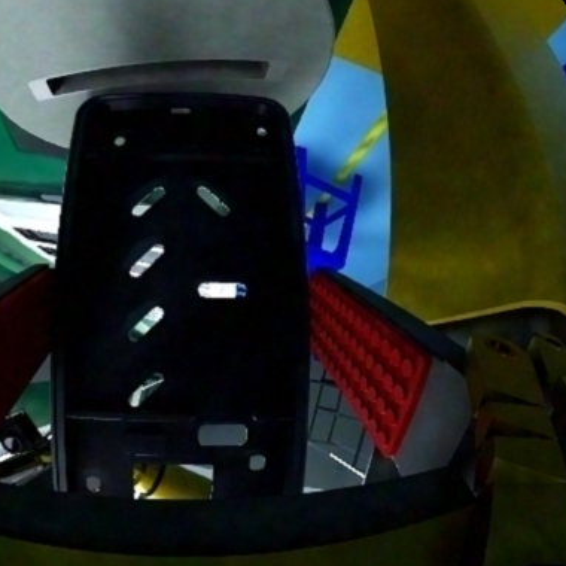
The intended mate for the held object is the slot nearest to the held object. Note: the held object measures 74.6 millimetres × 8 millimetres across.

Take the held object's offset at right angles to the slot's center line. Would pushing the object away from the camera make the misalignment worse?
Yes
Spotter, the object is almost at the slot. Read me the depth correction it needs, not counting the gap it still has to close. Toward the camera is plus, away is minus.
+10.0 mm
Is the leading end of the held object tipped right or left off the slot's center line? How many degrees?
right, 5°
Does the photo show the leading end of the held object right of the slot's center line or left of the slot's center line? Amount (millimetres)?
right, 8.1 mm
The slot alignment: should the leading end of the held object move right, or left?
left
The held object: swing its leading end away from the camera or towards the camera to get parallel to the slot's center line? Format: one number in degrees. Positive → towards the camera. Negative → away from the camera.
1
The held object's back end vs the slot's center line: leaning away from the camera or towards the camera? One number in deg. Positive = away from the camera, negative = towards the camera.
-1
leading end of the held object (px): (183, 97)
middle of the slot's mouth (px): (157, 71)
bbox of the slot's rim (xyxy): [44, 61, 270, 96]
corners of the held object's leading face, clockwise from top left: (88, 94), (277, 97), (272, 110), (93, 107)
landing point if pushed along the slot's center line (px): (182, 88)
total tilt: 5°
